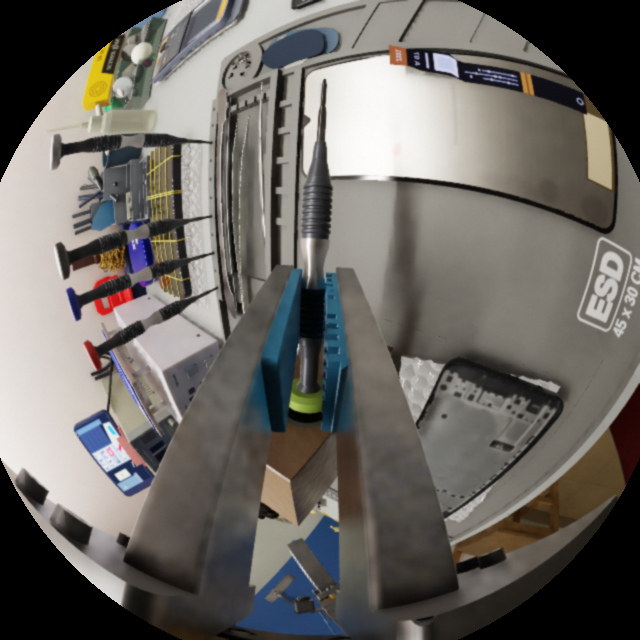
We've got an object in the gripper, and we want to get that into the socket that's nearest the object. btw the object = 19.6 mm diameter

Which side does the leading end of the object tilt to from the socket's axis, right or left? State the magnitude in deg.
2° left
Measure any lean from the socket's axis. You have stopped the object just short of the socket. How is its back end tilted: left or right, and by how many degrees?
Right, 2°
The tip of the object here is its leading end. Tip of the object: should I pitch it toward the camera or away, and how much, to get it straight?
Away, 11°
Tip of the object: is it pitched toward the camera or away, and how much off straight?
Toward, 11°
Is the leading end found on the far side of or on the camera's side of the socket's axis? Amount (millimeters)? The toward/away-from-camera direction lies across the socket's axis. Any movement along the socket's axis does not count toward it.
0.3 mm to the far side
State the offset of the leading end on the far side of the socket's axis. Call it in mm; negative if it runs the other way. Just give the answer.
0.3
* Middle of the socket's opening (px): [307, 402]
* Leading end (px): [308, 399]
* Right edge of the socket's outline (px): [333, 402]
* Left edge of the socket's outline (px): [281, 402]
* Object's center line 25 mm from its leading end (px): [310, 339]
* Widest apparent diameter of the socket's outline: 52 px
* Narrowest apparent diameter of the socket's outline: 37 px
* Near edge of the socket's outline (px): [307, 423]
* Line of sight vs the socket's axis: 43°
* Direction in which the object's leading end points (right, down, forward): [-0.05, 0.96, 0.28]
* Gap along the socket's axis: 1.9 mm
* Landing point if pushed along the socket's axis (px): [308, 402]
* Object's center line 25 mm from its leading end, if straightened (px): [308, 345]
